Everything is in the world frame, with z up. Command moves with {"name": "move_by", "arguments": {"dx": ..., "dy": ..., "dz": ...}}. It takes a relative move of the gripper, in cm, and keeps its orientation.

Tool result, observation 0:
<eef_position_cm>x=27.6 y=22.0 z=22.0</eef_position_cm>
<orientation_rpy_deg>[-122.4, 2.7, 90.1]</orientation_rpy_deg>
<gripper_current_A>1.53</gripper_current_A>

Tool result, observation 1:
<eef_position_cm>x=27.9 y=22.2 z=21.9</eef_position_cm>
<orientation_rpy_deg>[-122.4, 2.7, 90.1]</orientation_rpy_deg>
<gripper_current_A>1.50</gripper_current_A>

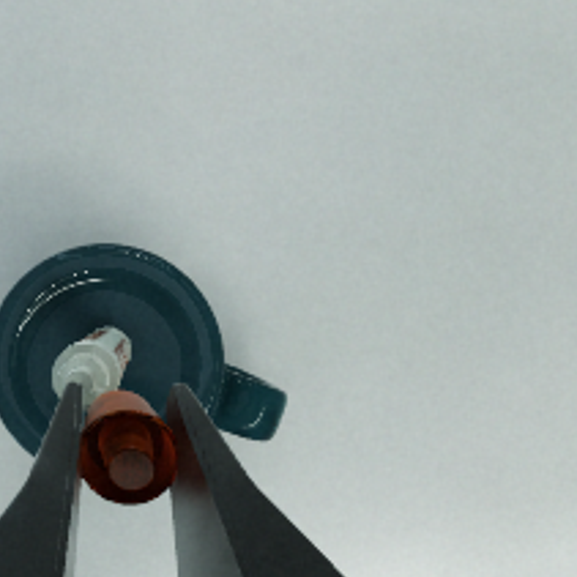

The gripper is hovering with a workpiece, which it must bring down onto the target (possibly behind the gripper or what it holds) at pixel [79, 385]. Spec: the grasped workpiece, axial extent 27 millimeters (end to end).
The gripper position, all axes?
x=27.9 y=22.2 z=21.9
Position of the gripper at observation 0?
x=27.6 y=22.0 z=22.0
